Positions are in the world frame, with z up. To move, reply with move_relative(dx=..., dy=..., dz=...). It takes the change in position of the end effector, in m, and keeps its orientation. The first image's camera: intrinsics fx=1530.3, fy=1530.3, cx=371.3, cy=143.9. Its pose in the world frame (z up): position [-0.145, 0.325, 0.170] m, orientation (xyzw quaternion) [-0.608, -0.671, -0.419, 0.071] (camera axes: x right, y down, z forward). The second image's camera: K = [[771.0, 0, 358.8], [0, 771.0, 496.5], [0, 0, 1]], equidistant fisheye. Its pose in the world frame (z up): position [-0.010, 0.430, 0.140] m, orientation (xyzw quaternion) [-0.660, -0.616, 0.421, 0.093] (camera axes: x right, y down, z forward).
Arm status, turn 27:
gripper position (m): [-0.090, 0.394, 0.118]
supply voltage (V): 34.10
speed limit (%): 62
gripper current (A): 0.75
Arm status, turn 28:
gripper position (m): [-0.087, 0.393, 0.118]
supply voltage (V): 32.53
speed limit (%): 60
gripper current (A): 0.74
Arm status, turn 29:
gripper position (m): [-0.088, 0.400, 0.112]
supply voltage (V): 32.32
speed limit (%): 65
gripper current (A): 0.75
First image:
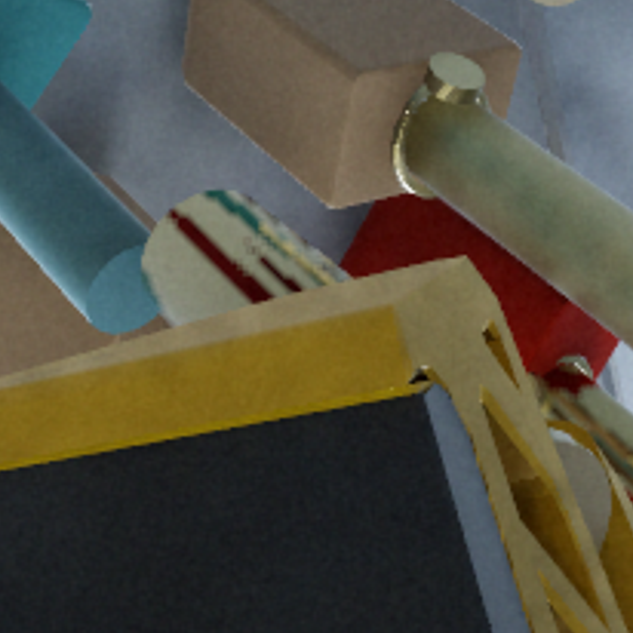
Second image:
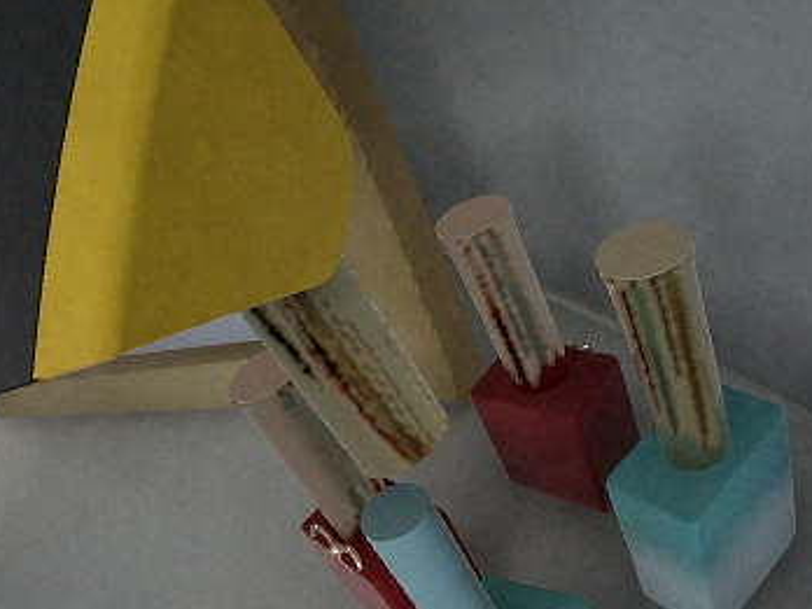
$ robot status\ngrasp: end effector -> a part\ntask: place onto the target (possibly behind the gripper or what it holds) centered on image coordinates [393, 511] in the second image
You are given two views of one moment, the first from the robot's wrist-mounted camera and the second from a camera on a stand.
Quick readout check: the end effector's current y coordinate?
0.400 m
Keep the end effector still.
move_relative(dx=0.000, dy=0.000, dz=0.000)
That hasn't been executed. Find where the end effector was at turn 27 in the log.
[-0.090, 0.394, 0.118]
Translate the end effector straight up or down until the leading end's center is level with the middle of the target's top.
move_relative(dx=0.000, dy=0.000, dz=-0.005)
